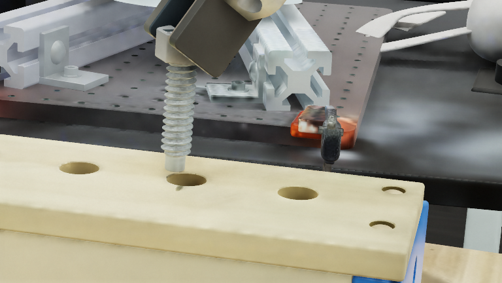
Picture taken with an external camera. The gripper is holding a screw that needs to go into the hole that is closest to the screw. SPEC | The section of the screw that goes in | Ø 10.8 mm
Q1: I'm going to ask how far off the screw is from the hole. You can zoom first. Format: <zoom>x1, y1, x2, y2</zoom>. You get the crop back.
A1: <zoom>90, 50, 250, 210</zoom>
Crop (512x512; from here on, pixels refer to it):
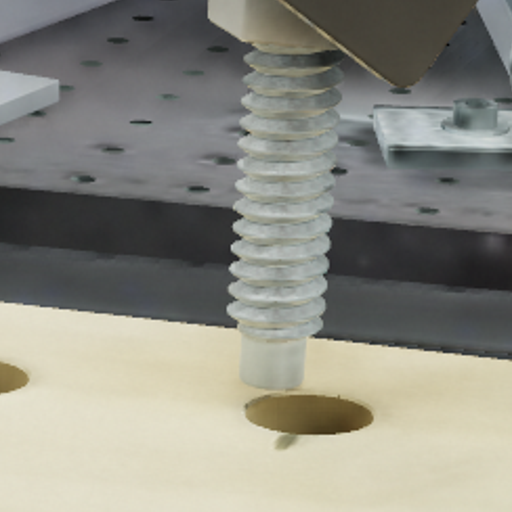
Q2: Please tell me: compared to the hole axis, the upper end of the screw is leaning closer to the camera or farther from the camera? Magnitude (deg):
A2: Farther, 1°
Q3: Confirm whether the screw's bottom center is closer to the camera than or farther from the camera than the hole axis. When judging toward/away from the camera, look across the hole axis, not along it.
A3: Farther
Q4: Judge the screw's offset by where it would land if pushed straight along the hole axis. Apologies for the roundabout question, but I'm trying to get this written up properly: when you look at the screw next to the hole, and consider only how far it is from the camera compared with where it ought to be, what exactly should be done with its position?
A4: Move it closer to the camera
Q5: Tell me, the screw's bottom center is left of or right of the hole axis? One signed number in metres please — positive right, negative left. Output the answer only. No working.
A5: -0.0045
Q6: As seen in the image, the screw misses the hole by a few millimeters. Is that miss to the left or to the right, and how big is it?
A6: To the left, 4.5 mm
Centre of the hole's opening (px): [309, 413]
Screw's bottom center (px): [270, 381]
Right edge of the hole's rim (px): [374, 415]
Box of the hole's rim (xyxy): [245, 392, 373, 435]
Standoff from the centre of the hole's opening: 0.0025 m
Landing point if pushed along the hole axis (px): [270, 402]
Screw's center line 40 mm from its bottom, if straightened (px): [283, 38]
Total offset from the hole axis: 0.0055 m
